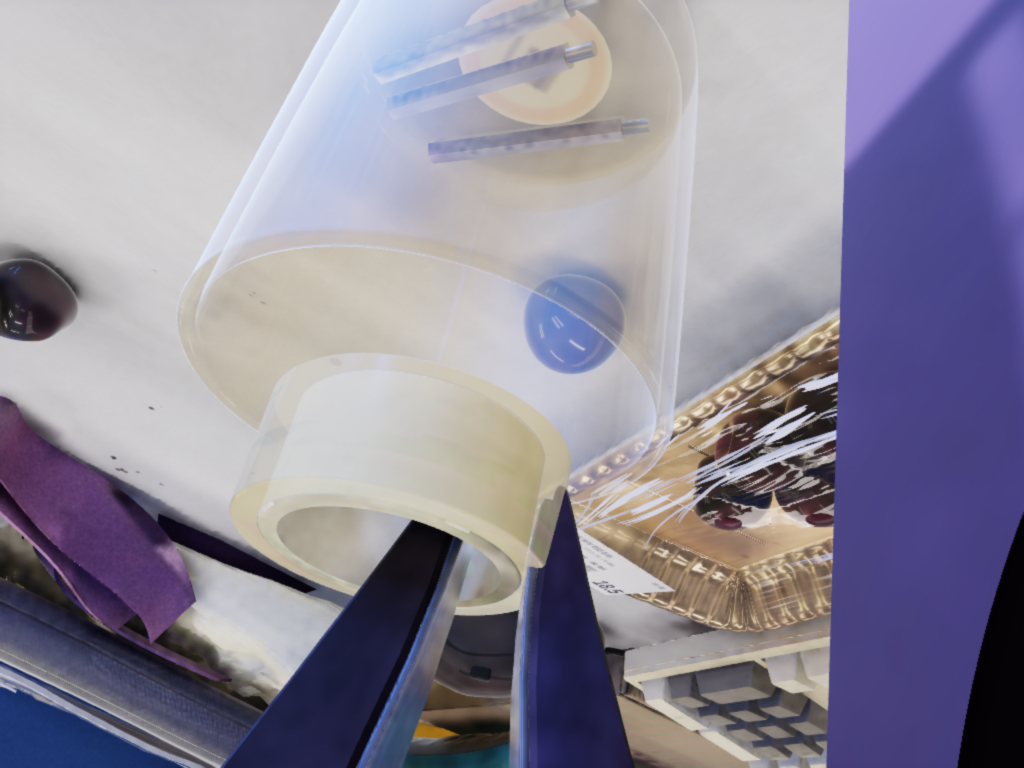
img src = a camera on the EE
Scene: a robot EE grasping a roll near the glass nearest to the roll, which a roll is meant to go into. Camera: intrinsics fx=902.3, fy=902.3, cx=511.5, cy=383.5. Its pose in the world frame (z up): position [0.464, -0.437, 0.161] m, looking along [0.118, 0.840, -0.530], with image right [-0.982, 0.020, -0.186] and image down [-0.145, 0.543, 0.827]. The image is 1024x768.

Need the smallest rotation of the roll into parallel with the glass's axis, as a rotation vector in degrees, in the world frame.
[1, 0, 0]
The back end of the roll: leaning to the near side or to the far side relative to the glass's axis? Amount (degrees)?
far side, 1°
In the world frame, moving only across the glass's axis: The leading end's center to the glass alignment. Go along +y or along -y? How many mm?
+y, 16.0 mm
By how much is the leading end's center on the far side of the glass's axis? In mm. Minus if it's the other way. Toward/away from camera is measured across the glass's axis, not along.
-16.8
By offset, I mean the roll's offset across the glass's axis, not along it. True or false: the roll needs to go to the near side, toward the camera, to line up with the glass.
False
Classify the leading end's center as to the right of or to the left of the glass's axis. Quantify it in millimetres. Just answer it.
right, 1.4 mm
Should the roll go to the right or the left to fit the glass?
It should go to the left.
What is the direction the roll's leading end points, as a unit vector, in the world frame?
[-0.01, -0.01, -1.00]
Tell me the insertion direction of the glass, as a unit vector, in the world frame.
[0.00, 0.00, -1.00]
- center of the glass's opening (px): [423, 400]
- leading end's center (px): [421, 439]
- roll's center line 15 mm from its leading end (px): [393, 541]
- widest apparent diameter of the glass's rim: 473 px
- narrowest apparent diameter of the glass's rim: 235 px
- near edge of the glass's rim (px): [461, 259]
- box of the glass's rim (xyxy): [194, 244, 655, 505]
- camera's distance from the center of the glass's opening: 14.6 cm
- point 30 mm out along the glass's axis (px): [373, 576]
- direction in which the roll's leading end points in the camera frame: [0.19, -0.83, 0.52]
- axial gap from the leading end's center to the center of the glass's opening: 15.4 mm
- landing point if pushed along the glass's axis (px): [447, 347]
